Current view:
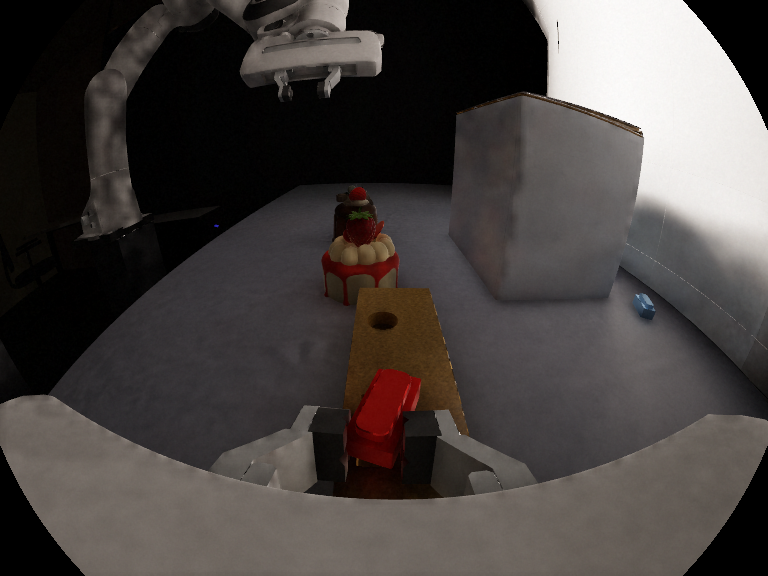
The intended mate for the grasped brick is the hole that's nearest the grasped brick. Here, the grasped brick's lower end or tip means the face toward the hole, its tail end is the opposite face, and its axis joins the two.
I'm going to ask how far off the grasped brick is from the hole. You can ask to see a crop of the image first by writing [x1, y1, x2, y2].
[310, 370, 470, 530]
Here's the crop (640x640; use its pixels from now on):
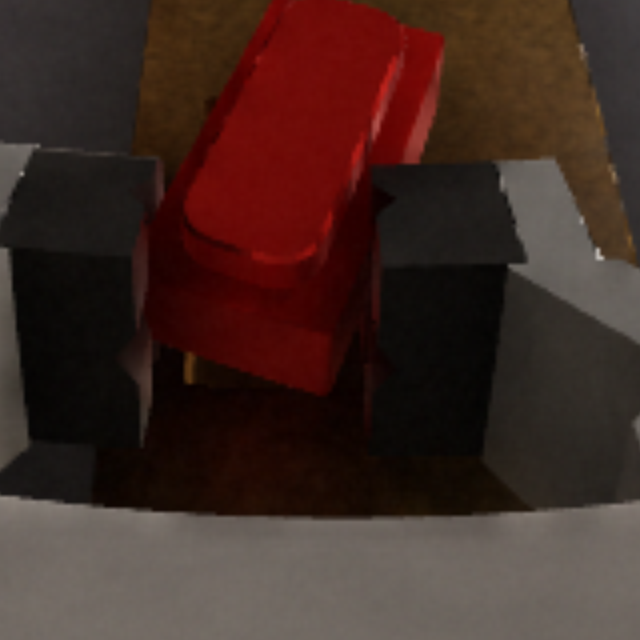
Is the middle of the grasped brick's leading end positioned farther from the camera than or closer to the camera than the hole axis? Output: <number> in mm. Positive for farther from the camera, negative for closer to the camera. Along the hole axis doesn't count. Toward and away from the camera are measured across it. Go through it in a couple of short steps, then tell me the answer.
Lower end at (298, 215), hole at (290, 230)
Gap along the axis ≈ 8.2 mm
Pushed straight in, it lands at (297, 265)
Its miss has a component of 34.3 px closer to the camera
Scale that way ≈ 8.88 px/mm
Offset = 34.3 / 8.88 = 3.9 mm
=> -3.9
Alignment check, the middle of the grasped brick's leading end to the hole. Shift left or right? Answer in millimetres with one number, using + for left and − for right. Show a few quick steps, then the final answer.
Lower end at (298, 215), hole at (290, 230)
Gap along the axis ≈ 8.2 mm
Pushed straight in, it lands at (297, 265)
Its miss has a component of 7.6 px right
Scale that way ≈ 11.03 px/mm
Offset = 7.6 / 11.03 = 0.7 mm
=> 0.7
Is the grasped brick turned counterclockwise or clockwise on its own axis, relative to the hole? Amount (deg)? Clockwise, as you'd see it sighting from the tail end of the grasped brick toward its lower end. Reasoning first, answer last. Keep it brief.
Across its lower end, its midline runs from (210, 188) to (389, 241)
Matched to the hole, that would run from (203, 214) to (393, 214)
So it's rolled about 20° clockwise
=> clockwise, 20°
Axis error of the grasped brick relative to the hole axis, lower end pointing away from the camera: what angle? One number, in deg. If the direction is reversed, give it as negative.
1
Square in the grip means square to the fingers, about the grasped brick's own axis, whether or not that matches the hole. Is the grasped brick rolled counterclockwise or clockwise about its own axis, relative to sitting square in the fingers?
clockwise
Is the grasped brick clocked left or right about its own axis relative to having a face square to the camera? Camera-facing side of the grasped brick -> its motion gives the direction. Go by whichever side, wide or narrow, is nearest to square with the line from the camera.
left
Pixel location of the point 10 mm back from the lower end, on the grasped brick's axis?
(300, 146)
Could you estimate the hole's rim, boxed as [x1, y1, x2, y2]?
[184, 97, 396, 385]
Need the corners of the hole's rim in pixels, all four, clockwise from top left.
(203, 97), (376, 98), (396, 385), (184, 385)
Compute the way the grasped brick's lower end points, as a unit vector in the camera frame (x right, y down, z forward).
[-0.01, 0.88, 0.48]
